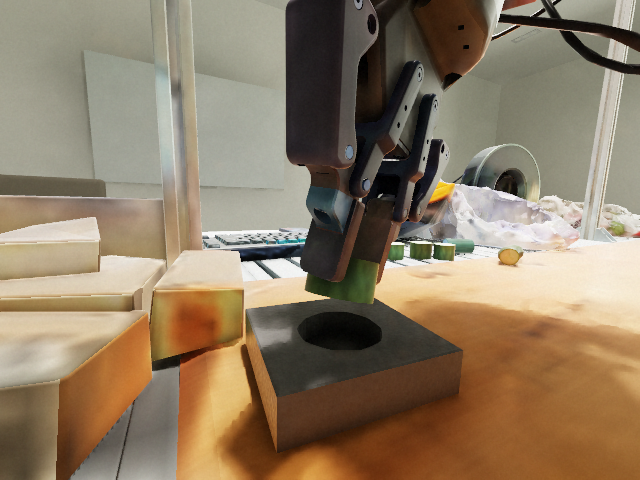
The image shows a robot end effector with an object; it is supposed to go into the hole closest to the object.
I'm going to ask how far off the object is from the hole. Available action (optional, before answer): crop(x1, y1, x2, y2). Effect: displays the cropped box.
crop(260, 240, 430, 410)
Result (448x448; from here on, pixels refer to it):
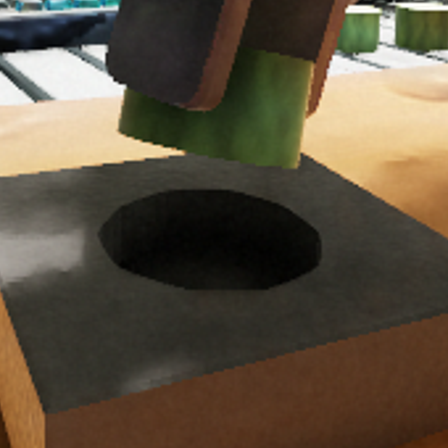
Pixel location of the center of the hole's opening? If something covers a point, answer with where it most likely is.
[210, 233]
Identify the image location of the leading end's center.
[207, 147]
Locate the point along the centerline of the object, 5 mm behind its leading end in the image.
[212, 122]
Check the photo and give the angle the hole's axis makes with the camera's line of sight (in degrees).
64.2
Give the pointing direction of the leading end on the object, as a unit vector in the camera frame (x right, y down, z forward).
[-0.18, 0.98, -0.10]
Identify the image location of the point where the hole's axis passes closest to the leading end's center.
[212, 171]
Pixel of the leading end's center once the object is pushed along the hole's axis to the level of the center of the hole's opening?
[205, 204]
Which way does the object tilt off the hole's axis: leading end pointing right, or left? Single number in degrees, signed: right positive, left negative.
-7.7
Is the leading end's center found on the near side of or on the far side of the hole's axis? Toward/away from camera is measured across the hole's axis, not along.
far side
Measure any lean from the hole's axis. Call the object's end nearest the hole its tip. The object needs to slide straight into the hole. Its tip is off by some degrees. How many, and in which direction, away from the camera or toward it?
14.4 degrees, toward the camera.
